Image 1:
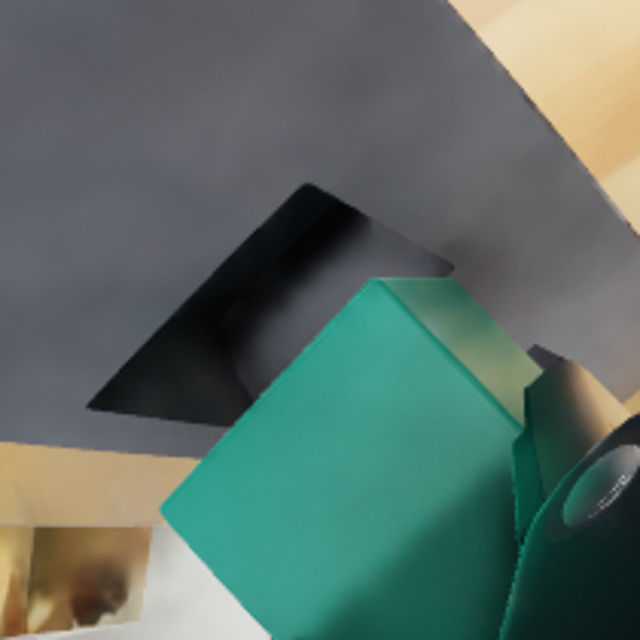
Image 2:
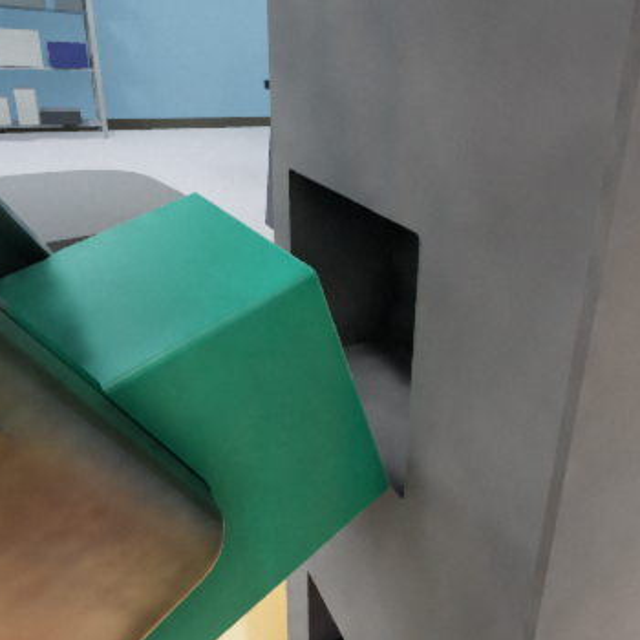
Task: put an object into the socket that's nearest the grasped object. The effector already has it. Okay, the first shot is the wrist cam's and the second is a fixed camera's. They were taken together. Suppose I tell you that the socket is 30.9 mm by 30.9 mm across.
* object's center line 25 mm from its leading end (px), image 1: [492, 566]
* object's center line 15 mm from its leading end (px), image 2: [161, 409]
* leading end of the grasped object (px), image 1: [316, 380]
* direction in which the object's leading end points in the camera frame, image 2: [0.75, -0.45, 0.48]
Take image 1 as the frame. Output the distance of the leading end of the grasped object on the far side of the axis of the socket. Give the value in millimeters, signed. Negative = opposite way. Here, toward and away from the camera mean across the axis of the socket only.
0
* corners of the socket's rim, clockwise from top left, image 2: [288, 167], [420, 235], [403, 501], [292, 364]
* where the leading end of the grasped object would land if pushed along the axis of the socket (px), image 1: [285, 329]
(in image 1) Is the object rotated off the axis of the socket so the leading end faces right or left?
left
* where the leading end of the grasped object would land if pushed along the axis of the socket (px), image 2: [340, 317]
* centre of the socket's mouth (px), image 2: [339, 316]
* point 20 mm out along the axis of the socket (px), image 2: [163, 361]
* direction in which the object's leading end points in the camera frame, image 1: [-0.69, -0.71, 0.14]
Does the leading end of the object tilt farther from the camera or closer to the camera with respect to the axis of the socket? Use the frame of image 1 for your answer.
closer
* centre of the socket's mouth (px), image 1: [284, 331]
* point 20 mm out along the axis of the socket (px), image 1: [383, 494]
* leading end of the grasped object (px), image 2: [289, 330]
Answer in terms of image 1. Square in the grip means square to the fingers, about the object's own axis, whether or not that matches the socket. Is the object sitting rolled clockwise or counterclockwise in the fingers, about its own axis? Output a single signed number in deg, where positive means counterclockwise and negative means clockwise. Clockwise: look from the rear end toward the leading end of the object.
-1.4
